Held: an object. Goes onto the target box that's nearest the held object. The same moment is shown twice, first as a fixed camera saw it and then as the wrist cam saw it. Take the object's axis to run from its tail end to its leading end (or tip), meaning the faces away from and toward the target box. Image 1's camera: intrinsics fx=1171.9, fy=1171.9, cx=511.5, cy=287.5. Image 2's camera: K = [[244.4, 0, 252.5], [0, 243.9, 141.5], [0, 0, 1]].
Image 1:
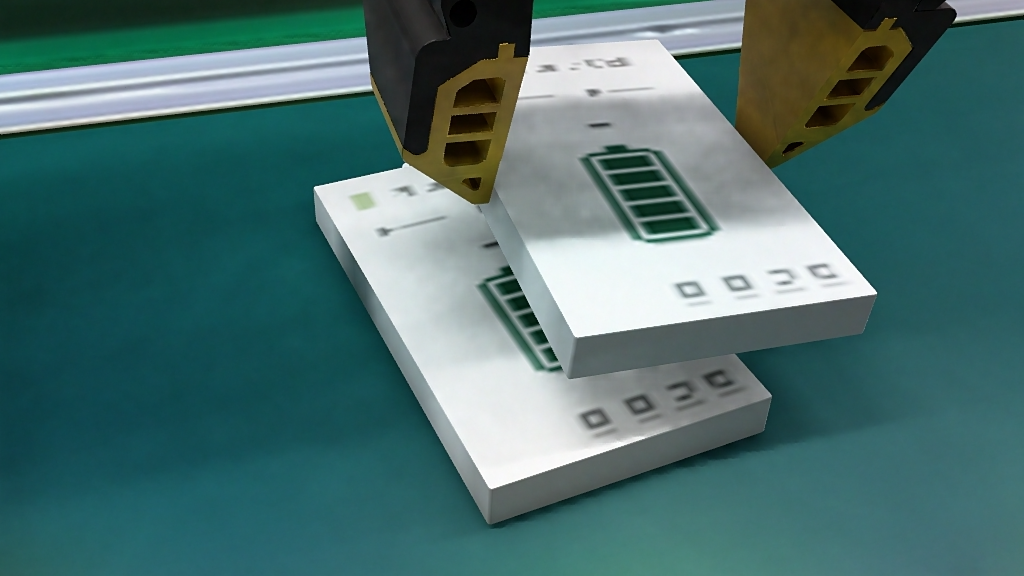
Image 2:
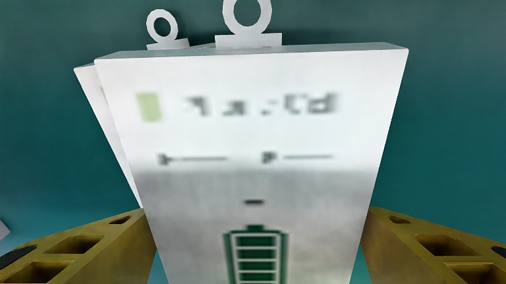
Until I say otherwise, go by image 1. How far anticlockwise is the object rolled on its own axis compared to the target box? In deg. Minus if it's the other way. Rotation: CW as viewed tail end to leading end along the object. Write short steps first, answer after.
Across its leading end, its midline runs from [482, 214] to [742, 186]
Matched to the target box, that would run from [488, 224] to [734, 177]
So it's rolled about 7° clockwise
Answer: -7

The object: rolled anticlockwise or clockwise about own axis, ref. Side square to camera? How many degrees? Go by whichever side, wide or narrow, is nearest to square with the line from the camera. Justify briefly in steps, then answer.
Across its leading end, its midline runs from [482, 214] to [742, 186]
Square to the camera, that would run from [478, 175] to [757, 224]
So it's rolled about 28° anticlockwise
Answer: Anticlockwise, 28°

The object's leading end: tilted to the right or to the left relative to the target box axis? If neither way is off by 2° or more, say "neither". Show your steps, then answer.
Leading end at [616, 199]
10 mm back along its center line: [622, 169]
If it were straight, that would be at [620, 169]
The difference has a component of 2.2 px to the right
At about 3.7 px/mm, that's 2.2 / 3.7 = 0.6 mm
Its tail end leans asin(0.6 / 10) = 3° that way, so its leading end points to the left
Answer: Left

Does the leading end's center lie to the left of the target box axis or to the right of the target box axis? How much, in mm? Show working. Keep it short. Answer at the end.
Leading end at [616, 199], target box at [520, 280]
Gap along the axis ≈ 19.6 mm
Pushed straight on, it lands at [610, 256]
Its miss has a component of 87.9 px to the right
Scale that way ≈ 3.55 px/mm
Offset = 87.9 / 3.55 = 24.8 mm
Answer: Right, 24.8 mm

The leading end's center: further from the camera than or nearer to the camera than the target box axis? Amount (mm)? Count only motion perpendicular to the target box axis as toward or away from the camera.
Further, 14.7 mm

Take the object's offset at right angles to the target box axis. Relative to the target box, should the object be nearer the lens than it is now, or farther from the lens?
Nearer

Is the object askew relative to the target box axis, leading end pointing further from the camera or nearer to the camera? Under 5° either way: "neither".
neither

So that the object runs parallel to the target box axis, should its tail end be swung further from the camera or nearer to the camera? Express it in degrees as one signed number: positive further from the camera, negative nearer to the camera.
-1
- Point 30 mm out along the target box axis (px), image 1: [525, 191]
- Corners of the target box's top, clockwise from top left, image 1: [311, 186], [542, 135], [775, 396], [489, 491]
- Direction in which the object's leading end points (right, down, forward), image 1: [-0.10, 0.78, 0.62]
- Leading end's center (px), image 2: [256, 213]
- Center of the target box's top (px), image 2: [203, 188]
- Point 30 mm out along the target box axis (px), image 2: [183, 236]
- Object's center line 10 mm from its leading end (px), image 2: [255, 232]
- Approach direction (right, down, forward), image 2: [0.08, -0.47, 0.88]
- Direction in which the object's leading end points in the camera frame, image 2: [0.02, -0.48, 0.88]
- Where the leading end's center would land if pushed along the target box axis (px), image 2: [258, 184]
